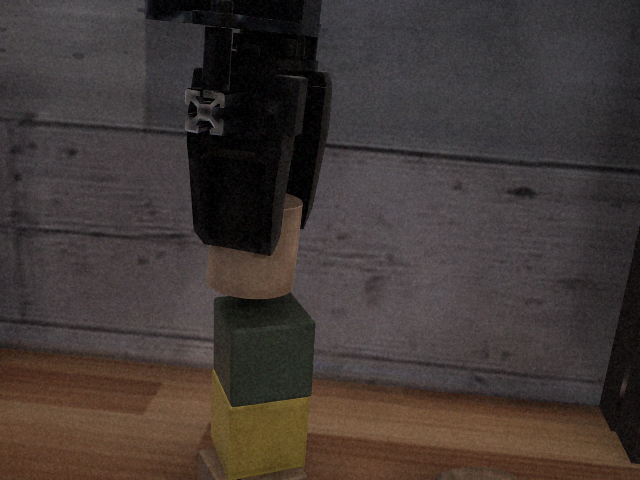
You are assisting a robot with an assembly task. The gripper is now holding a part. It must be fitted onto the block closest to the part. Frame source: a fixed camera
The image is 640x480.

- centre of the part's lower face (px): x=250, y=283
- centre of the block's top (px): x=263, y=308
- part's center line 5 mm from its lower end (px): x=251, y=268
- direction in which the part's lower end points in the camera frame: [-0.11, 0.96, 0.27]
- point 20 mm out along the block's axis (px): x=266, y=252
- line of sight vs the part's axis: 70.3 degrees
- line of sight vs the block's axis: 65.0 degrees
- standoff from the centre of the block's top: 10 mm
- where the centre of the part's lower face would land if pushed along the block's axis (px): x=249, y=311
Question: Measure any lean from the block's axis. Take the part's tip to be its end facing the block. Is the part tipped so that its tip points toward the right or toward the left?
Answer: Its tip points toward the left.
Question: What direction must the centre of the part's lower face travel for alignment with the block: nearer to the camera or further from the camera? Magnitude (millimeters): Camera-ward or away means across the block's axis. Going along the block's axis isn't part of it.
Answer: further, 3 mm
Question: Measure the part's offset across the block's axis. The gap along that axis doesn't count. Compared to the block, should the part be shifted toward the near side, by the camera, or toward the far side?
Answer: Toward the far side, 3 mm.
